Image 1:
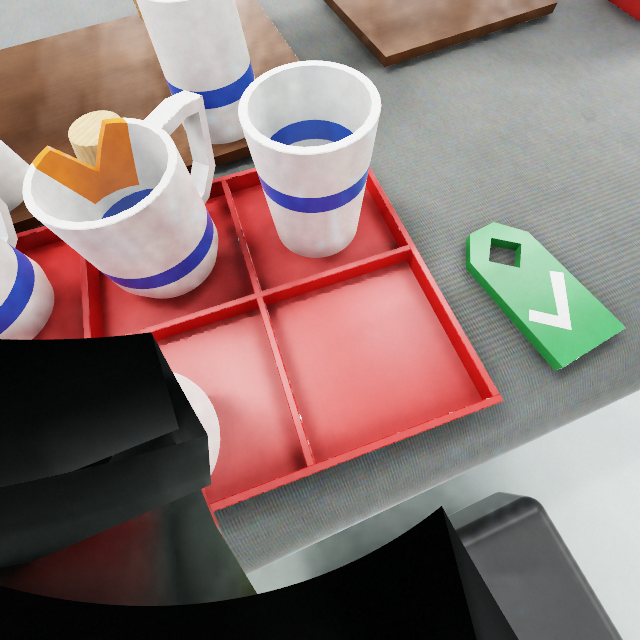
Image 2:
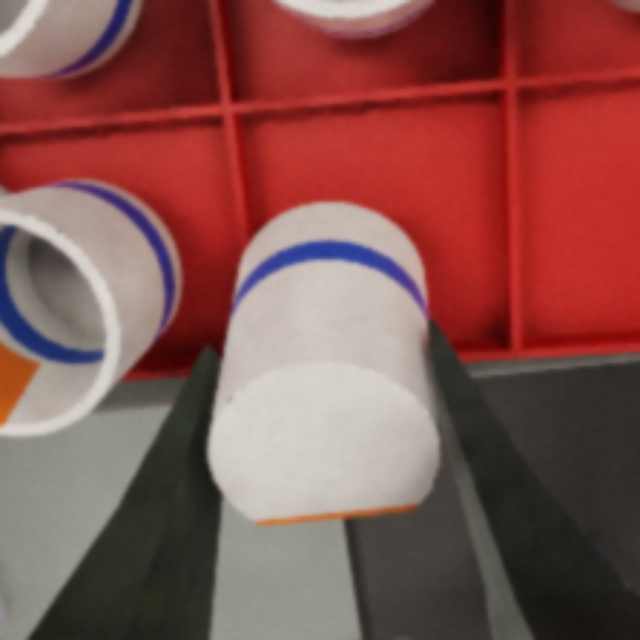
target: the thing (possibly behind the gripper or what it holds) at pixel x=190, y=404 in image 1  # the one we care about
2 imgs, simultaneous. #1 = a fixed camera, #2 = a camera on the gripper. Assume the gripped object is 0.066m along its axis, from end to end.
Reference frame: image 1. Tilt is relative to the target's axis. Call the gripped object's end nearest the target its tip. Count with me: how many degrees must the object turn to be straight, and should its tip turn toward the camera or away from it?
9 degrees, toward the camera.

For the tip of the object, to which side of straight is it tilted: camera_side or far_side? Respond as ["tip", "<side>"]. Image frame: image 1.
["tip", "far_side"]

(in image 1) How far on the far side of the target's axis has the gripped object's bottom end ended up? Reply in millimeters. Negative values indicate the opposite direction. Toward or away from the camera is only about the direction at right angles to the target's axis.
5.3

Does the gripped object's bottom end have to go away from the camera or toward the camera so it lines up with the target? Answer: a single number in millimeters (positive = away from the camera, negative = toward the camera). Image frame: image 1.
-5.3

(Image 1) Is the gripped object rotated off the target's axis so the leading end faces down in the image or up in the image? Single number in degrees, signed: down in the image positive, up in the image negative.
-10

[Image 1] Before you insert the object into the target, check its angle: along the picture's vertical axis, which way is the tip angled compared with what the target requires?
Up
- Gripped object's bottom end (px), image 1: (145, 443)
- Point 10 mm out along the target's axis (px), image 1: (179, 399)
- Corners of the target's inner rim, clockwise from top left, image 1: (90, 350), (256, 297), (307, 467), (102, 545)
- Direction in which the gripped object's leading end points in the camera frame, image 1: [-0.07, 0.21, 0.97]
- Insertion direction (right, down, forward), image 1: [0.03, 0.40, 0.92]
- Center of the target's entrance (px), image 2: (377, 236)
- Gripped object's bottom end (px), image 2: (331, 289)
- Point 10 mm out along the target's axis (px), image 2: (376, 243)
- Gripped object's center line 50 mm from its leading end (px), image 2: (326, 405)
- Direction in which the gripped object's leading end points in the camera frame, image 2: [0.00, -0.47, 0.89]
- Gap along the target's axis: 11.9 mm
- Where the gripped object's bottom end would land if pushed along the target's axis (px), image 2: (334, 277)
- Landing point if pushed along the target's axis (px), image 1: (161, 444)
